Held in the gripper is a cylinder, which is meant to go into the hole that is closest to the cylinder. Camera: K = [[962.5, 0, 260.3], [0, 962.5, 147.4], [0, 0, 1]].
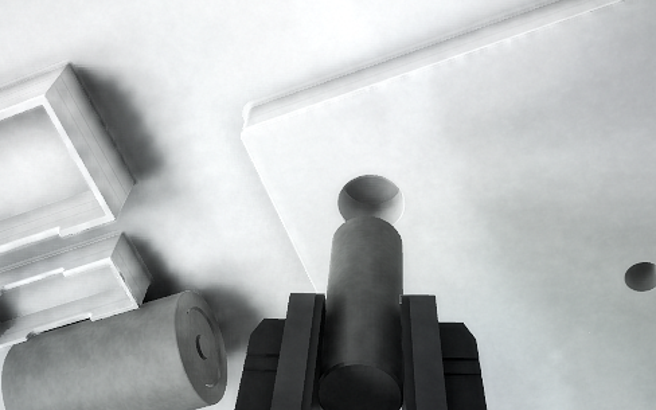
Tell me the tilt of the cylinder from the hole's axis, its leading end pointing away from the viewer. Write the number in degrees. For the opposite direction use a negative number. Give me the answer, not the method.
-0.6

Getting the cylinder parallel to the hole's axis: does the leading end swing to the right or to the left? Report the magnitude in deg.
0.0 degrees

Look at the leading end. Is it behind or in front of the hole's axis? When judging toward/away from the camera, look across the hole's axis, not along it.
In front

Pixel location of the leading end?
[367, 244]

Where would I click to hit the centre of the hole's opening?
[370, 203]

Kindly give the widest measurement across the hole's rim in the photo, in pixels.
66

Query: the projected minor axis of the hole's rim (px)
56

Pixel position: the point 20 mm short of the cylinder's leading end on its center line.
[364, 298]

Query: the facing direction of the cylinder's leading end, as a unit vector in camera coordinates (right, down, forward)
[0.12, -0.47, 0.87]

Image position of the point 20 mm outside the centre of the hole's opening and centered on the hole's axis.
[368, 246]

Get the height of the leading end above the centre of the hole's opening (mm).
30.5

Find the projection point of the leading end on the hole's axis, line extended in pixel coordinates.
[367, 271]

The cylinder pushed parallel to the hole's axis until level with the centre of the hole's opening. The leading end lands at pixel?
[370, 178]
